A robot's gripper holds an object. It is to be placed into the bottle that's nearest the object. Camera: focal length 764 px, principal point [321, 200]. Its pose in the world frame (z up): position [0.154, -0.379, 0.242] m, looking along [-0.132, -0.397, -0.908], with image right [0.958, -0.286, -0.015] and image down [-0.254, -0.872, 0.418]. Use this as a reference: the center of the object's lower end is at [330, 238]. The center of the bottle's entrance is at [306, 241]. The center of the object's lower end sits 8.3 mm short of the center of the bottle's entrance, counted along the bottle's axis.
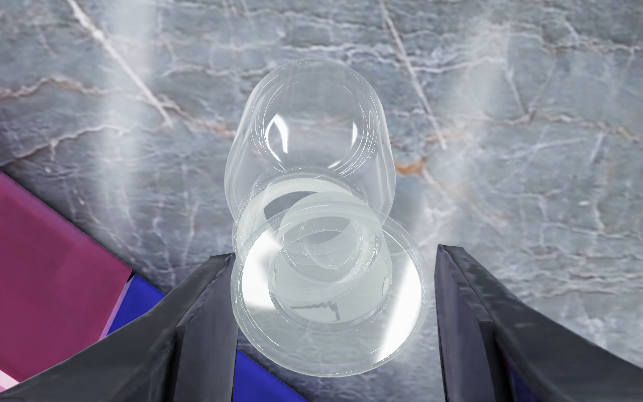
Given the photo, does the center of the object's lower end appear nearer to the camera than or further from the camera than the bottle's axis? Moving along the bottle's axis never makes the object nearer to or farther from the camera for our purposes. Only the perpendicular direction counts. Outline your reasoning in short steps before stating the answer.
Leading end at [330, 238], bottle at [306, 241]
Gap along the axis ≈ 8.3 mm
Pushed straight in, it lands at [330, 221]
Its miss has a component of 21.2 px nearer to the camera
Scale that way ≈ 3.95 px/mm
Offset = 21.2 / 3.95 = 5.4 mm
=> Nearer

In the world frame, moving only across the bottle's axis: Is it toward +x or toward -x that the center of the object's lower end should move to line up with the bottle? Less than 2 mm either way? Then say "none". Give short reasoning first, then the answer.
Move to the right ≈ -5.3 mm, along [0.95, -0.32, 0.00]
Move further from the camera ≈ 5.4 mm, along [-0.32, -0.95, 0.00]
x: -5.3 × 0.95 + 5.4 × -0.32 = -6.8 mm
=> -x

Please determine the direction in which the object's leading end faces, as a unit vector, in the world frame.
[0.00, 0.01, -1.00]

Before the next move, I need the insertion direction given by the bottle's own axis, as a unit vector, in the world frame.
[0.00, 0.00, -1.00]

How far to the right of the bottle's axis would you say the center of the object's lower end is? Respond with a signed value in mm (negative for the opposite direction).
+5.3

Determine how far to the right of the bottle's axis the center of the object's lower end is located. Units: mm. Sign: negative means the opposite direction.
+5.3

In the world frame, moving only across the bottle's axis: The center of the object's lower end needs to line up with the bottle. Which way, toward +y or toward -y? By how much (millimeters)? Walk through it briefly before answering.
Move to the right ≈ -5.3 mm, along [0.95, -0.32, 0.00]
Move further from the camera ≈ 5.4 mm, along [-0.32, -0.95, 0.00]
y: -5.3 × -0.32 + 5.4 × -0.95 = -3.4 mm
=> -y, 3.4 mm

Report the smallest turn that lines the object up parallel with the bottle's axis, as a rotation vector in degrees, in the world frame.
[0, 0, 0]
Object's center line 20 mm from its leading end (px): [330, 287]
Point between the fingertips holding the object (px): [328, 246]
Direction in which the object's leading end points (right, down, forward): [0.01, -0.43, 0.91]
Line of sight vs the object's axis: 28 degrees
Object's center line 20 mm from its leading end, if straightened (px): [329, 287]
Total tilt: 1 degree
